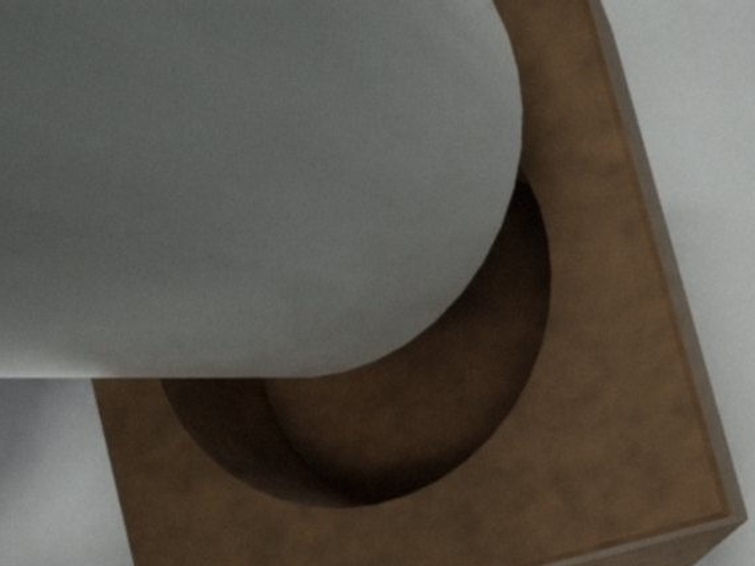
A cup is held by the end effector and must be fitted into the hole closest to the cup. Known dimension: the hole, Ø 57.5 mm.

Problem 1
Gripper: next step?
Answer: Tilt the cup's back end 5° right and 3° up in the image, pivoting on its leading end. Move the cup 5.3 mm left and 11.6 mm down in the image. Then push it straight in.
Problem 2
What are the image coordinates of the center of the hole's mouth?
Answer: (338, 292)
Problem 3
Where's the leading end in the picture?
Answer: (301, 145)
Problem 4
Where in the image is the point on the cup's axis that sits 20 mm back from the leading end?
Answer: (203, 96)
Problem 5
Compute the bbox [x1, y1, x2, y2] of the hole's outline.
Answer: [147, 76, 550, 507]
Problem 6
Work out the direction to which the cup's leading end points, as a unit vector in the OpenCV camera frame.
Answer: [0.38, -0.04, 0.92]
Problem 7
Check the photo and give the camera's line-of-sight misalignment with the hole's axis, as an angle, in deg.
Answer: 24
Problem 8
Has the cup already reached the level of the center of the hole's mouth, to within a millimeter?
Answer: No
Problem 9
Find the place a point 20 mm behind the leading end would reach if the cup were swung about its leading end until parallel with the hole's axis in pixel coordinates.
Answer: (218, 82)
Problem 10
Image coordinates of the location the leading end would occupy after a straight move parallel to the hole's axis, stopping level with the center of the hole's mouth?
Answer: (375, 202)
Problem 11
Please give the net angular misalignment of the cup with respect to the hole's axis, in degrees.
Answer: 6
